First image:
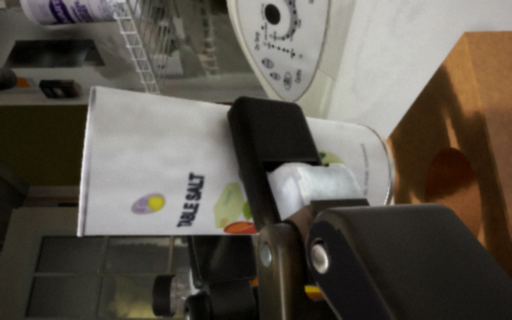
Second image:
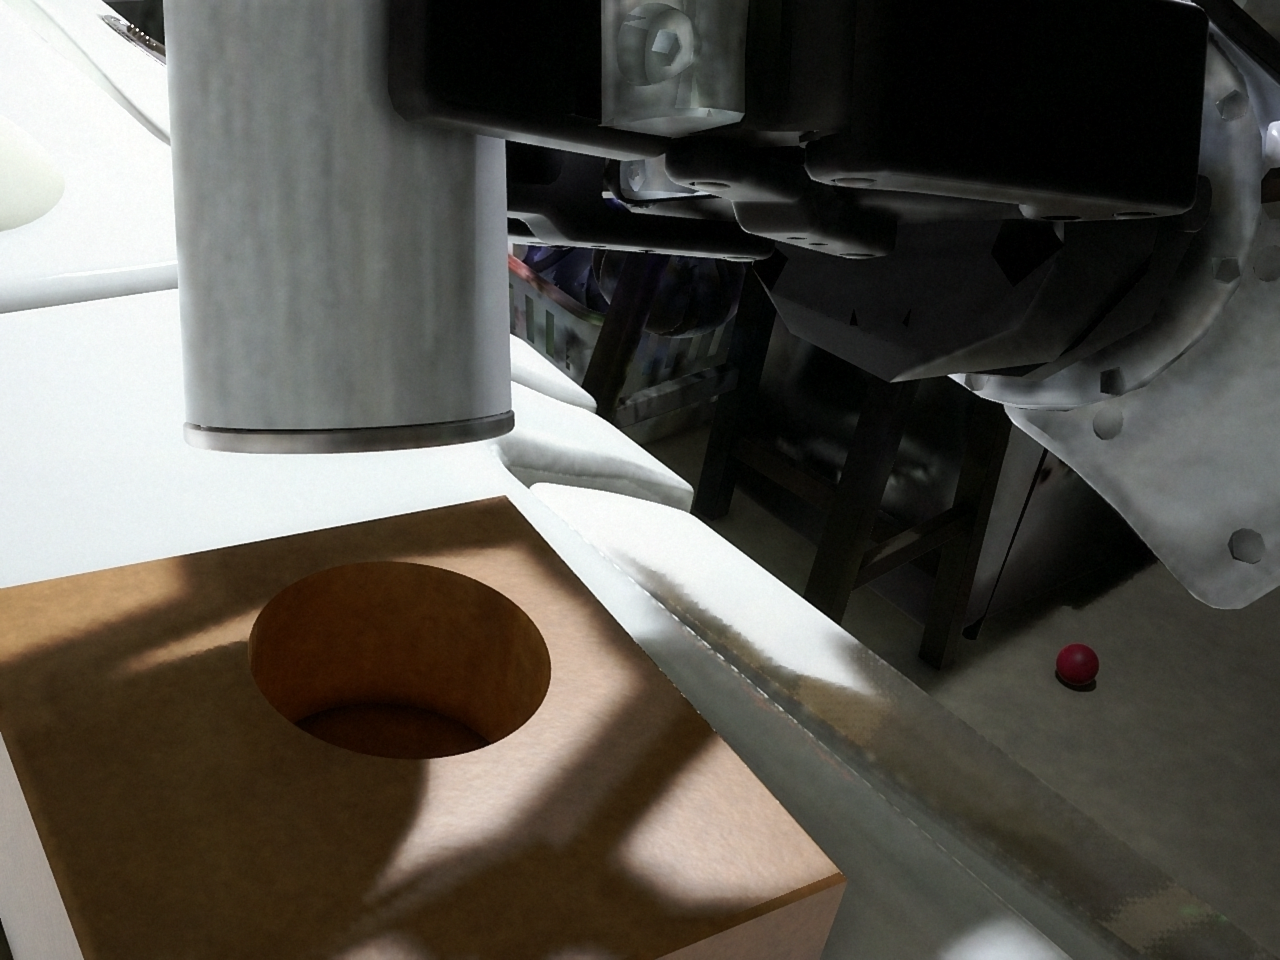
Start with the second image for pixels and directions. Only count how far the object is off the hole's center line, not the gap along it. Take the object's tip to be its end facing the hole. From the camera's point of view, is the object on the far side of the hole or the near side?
The near side

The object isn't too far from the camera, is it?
No, it isn't.

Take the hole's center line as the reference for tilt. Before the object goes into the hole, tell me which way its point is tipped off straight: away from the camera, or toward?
Toward

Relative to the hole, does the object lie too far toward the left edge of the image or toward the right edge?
It lies too far toward the left edge.

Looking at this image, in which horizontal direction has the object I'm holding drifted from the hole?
To the left.

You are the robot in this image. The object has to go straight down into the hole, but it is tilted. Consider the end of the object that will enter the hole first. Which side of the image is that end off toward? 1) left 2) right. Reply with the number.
2
